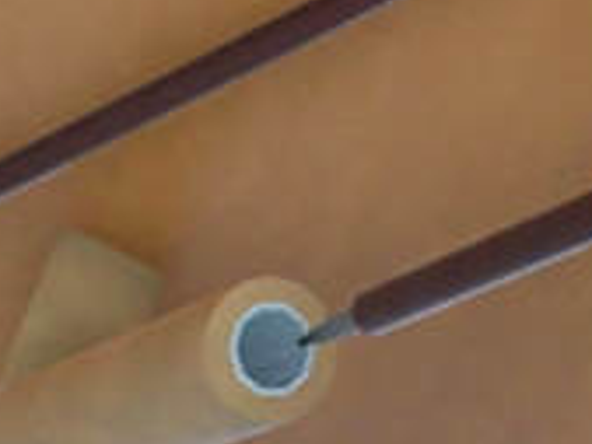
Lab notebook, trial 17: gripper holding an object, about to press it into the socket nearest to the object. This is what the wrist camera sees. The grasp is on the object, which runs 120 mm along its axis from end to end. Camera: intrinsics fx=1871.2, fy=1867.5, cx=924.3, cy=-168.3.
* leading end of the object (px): [298, 343]

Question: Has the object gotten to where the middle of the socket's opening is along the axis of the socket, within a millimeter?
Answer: yes

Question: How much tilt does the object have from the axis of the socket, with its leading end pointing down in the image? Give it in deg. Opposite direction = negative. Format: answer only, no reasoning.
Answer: 1
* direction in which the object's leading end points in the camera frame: [-0.72, 0.39, 0.58]
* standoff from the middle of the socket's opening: 0.6 mm

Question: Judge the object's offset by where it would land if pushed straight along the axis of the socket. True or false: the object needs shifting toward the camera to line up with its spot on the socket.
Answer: True

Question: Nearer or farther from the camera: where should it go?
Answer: nearer
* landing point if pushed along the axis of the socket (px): [294, 345]

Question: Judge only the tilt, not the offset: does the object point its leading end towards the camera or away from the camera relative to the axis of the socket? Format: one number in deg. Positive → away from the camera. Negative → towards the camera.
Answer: 0
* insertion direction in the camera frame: [-0.73, 0.37, 0.57]
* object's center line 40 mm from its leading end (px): [570, 225]
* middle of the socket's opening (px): [272, 348]
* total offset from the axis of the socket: 2.1 mm
